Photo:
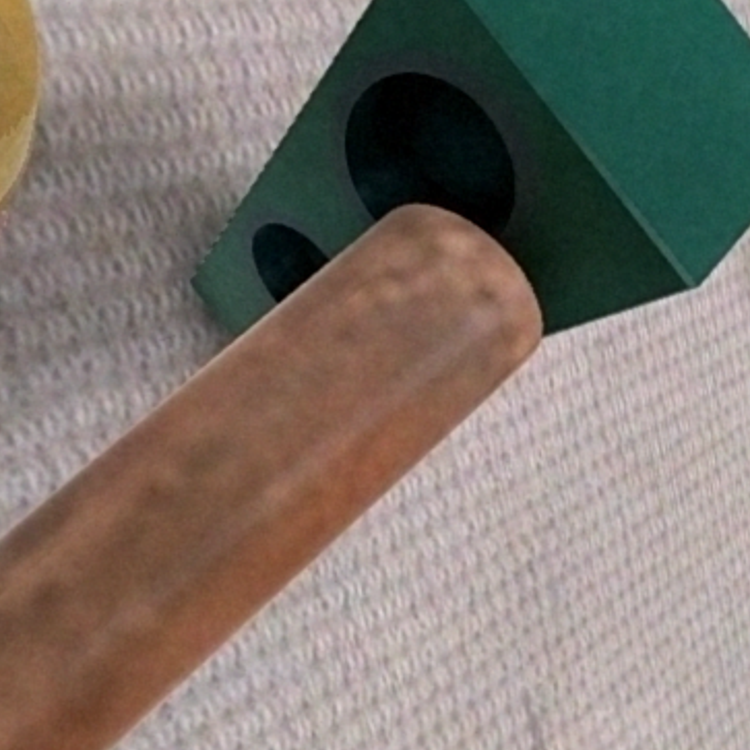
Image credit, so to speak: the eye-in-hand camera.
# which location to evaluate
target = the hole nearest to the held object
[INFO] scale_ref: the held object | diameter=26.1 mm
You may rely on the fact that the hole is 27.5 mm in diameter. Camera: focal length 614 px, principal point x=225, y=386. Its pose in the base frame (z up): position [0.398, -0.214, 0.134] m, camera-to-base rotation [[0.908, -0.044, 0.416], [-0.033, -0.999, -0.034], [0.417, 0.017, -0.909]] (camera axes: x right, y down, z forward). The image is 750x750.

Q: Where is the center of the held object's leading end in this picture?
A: x=456, y=286
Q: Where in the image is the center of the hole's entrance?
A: x=421, y=174
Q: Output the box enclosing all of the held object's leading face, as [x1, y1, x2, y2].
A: [381, 200, 546, 363]
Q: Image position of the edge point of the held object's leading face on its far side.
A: x=415, y=311
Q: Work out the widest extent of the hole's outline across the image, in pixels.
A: 200
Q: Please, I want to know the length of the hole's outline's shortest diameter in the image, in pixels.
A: 153
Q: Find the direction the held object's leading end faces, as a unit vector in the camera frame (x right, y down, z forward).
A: [0.75, -0.64, 0.16]
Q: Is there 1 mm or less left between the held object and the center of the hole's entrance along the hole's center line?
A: no
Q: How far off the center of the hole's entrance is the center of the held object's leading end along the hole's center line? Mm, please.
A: 9.5 mm
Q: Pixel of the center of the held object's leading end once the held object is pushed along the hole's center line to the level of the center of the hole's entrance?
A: x=497, y=247
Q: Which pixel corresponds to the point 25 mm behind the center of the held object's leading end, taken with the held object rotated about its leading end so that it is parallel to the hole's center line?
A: x=329, y=404
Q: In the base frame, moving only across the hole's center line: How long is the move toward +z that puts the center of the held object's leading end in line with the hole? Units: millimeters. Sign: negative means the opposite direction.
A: -5.9
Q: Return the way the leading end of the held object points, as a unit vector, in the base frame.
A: [0.78, 0.61, 0.16]
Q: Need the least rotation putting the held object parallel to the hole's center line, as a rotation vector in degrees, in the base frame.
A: [-5, 7, -2]
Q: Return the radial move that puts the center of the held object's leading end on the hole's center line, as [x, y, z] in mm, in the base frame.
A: [-7.7, 10.9, -5.9]
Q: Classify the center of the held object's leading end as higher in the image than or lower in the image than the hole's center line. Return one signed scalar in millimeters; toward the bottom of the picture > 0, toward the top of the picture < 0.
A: +14.5
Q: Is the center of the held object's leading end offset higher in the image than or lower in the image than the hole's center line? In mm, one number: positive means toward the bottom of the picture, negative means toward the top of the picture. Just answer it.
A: +14.5
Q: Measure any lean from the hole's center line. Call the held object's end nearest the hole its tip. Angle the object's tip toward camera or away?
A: away
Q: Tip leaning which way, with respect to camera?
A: Toward the camera.
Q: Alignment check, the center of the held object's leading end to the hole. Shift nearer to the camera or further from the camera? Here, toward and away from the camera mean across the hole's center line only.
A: further
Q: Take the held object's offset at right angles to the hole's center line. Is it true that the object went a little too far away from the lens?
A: No
